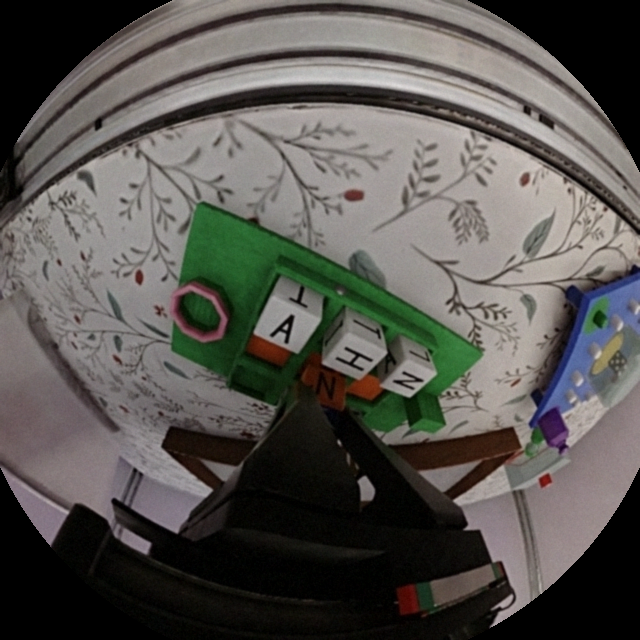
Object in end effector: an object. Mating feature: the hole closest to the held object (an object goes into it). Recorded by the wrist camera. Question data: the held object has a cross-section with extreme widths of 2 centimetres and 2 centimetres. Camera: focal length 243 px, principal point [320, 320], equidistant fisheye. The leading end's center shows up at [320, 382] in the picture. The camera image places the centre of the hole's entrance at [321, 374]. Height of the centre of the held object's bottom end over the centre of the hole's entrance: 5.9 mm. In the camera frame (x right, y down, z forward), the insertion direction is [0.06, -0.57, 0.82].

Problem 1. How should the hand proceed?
Swing the object's back end 5.0° to the right and 2.3° further from the camera, pivoting on its leading end. Turn it 5.6° clockwise, as seen from its back end. Then push it straight in.

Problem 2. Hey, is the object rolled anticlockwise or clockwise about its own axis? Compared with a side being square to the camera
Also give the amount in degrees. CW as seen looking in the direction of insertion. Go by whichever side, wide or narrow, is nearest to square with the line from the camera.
14.9° clockwise

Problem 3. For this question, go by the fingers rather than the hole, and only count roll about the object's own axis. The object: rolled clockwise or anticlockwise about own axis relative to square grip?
anticlockwise

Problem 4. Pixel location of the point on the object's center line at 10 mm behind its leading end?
[317, 397]

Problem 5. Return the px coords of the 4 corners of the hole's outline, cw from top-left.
[311, 351], [353, 368], [330, 393], [291, 379]

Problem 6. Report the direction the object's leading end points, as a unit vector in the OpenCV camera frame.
[0.14, -0.53, 0.84]

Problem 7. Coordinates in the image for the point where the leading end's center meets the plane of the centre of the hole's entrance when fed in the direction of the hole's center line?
[321, 373]

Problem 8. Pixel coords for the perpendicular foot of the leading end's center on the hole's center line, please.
[320, 383]

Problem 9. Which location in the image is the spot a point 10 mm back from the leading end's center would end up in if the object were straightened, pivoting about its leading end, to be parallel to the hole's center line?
[319, 398]
